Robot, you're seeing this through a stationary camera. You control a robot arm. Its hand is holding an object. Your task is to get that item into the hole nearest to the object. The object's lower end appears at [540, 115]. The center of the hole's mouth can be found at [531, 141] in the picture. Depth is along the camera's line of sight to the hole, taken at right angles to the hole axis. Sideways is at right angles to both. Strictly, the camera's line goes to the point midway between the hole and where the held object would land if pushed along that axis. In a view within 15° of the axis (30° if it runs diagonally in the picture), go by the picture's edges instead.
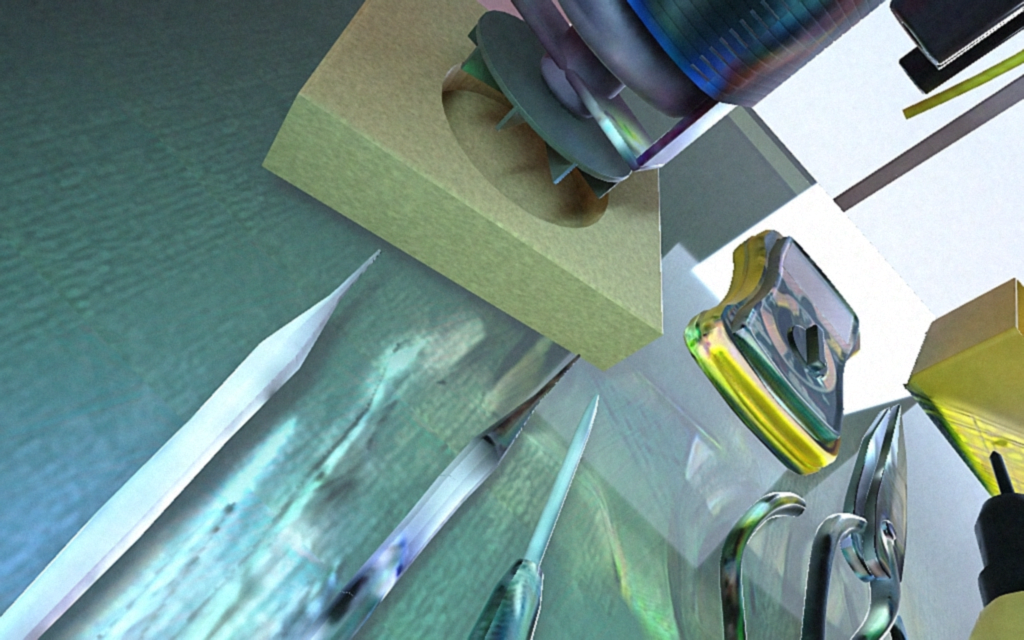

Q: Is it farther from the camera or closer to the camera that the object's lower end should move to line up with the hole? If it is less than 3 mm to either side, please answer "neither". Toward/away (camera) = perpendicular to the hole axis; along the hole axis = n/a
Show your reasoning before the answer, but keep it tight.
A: Leading end at [540, 115], hole at [531, 141]
Gap along the axis ≈ 6.5 mm
Pushed straight in, it lands at [528, 129]
Its miss has a component of 7.0 px farther from the camera
Scale that way ≈ 1.51 px/mm
Offset = 7.0 / 1.51 = 4.6 mm
Final answer: Closer
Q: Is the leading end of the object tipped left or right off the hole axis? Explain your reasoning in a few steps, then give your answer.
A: Leading end at [540, 115]
30 mm back along its center line: [610, 45]
If it were straight, that would be at [604, 44]
The difference has a component of 4.8 px right
At about 3.5 px/mm, that's 4.8 / 3.5 = 1.4 mm
Its rear end leans asin(1.4 / 30) = 3° that way, so its leading end points left
Final answer: Left
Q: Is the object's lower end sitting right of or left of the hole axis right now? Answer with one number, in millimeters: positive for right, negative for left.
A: -3.3
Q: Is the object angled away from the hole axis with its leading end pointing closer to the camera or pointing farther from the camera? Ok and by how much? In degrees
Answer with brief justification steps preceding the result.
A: Leading end at [540, 115]
30 mm back along its center line: [610, 45]
If it were straight, that would be at [604, 44]
The difference has a component of 3.9 px farther from the camera
At about 1.21 px/mm, that's 3.9 / 1.21 = 3.2 mm
Its rear end leans asin(3.2 / 30) = 6° that way, so its leading end points closer to the camera
Final answer: 6° closer
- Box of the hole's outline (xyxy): [442, 60, 607, 228]
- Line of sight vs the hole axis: 61°
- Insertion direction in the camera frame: [-0.59, 0.48, 0.66]
